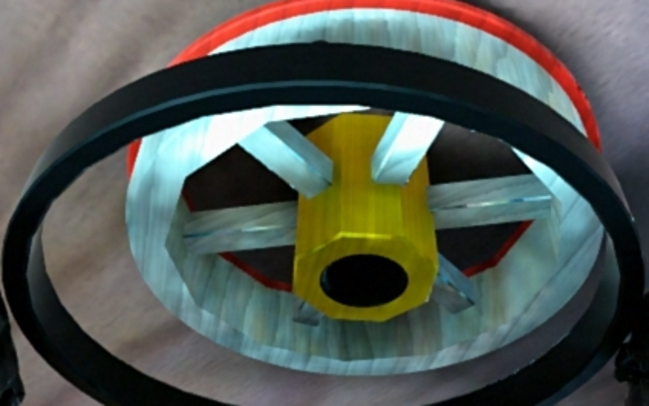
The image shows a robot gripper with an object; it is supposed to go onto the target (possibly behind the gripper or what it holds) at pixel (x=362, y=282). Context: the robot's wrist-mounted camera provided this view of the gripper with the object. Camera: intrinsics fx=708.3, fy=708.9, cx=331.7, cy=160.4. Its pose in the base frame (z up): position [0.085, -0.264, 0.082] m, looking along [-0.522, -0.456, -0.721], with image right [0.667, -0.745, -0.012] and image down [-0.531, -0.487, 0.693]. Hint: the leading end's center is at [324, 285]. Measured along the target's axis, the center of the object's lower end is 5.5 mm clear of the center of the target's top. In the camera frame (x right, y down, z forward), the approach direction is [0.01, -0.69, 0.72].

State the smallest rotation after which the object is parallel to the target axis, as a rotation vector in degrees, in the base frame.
[0, 0, 0]
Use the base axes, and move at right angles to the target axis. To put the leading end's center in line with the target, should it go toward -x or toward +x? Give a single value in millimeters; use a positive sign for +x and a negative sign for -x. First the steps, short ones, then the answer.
Move to the right ≈ 4.9 mm, along [0.68, -0.74, 0.00]
Move further from the camera ≈ 6.6 mm, along [-0.74, -0.68, 0.00]
x: 4.9 × 0.68 + 6.6 × -0.74 = -1.6 mm
Answer: -1.6
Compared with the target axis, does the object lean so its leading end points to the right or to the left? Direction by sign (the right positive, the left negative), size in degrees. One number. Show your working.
Leading end at [324, 285]
10 mm back along its center line: [322, 359]
If it were straight, that would be at [322, 358]
The difference has a component of 0.2 px to the right
At about 8.88 px/mm, that's 0.2 / 8.88 = 0.0 mm
Its back end leans asin(0.0 / 10) = 0° that way
Answer: 0
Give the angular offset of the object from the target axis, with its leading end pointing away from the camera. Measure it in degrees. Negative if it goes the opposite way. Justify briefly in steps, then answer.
If it were straight, the object would be seen about 54° from end-on
It's seen about 54° from end-on
Its back end leans 54 - 54 = 0°
Answer: 0
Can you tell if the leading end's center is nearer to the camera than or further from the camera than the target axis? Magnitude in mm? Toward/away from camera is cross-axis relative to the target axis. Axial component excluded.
6.6 mm nearer
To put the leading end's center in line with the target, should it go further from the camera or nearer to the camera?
further
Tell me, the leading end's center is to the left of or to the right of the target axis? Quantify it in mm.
4.9 mm left
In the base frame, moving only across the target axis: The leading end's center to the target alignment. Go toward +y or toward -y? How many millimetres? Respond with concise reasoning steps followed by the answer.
Move to the right ≈ 4.9 mm, along [0.68, -0.74, 0.00]
Move further from the camera ≈ 6.6 mm, along [-0.74, -0.68, 0.00]
y: 4.9 × -0.74 + 6.6 × -0.68 = -8.1 mm
Answer: 8.1 mm -y
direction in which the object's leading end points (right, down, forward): [0.01, -0.70, 0.72]
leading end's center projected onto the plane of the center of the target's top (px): [325, 250]
